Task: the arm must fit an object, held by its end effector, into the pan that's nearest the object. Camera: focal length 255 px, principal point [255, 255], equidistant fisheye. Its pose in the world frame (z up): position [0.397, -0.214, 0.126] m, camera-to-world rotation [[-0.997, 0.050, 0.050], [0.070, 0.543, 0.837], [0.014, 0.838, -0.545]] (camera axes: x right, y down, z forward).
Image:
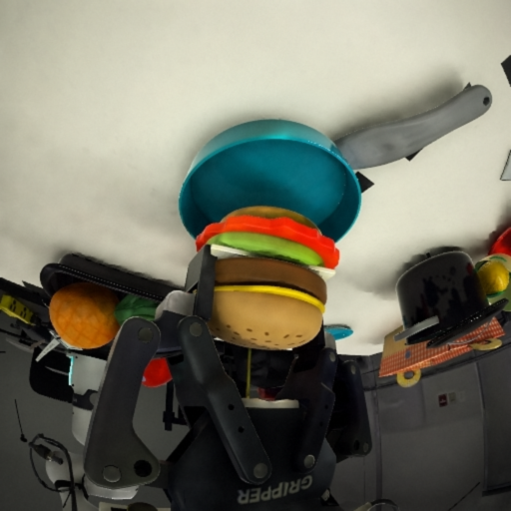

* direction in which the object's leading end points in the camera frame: [0.13, -0.90, 0.42]
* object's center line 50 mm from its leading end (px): [259, 319]

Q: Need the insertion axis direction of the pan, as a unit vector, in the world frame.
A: [0.00, 0.00, -1.00]
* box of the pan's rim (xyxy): [181, 139, 358, 263]

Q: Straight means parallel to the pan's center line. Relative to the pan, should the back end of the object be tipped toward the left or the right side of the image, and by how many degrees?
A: Toward the right side, 9 degrees

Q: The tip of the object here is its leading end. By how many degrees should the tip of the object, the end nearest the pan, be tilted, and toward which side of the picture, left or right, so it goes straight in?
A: 9° to the left

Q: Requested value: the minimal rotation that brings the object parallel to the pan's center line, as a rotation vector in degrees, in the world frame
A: [7, -9, 0]

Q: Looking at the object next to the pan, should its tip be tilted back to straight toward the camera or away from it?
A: Its tip should be tilted back away from the camera.

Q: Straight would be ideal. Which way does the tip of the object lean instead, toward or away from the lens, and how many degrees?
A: Toward the lens, 7°
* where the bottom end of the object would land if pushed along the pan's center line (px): [269, 216]
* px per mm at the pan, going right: 1.6
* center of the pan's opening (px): [271, 216]
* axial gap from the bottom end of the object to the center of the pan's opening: 14.5 mm

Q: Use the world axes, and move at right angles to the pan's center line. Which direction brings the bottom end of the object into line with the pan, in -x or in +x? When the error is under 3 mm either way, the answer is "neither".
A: neither
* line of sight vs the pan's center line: 48°
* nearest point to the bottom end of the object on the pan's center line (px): [272, 234]
